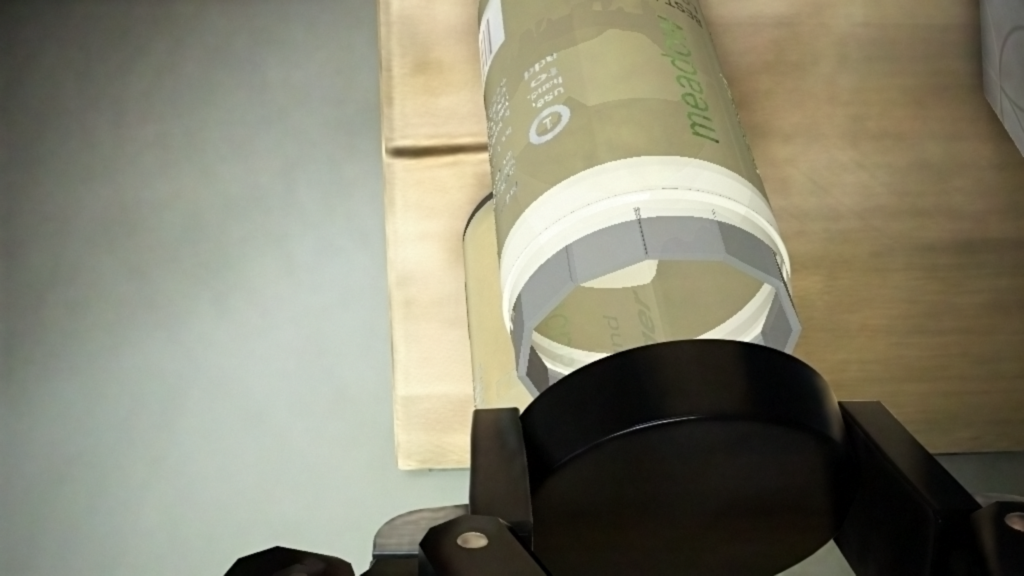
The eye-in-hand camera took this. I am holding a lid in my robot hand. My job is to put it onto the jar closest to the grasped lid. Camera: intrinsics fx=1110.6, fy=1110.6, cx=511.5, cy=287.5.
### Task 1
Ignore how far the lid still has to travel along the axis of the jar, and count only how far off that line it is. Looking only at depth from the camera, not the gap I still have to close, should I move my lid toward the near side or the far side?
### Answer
Toward the near side.

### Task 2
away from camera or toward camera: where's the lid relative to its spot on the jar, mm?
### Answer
away from camera, 6 mm

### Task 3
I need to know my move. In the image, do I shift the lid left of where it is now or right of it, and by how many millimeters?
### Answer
Right of it, 1 mm
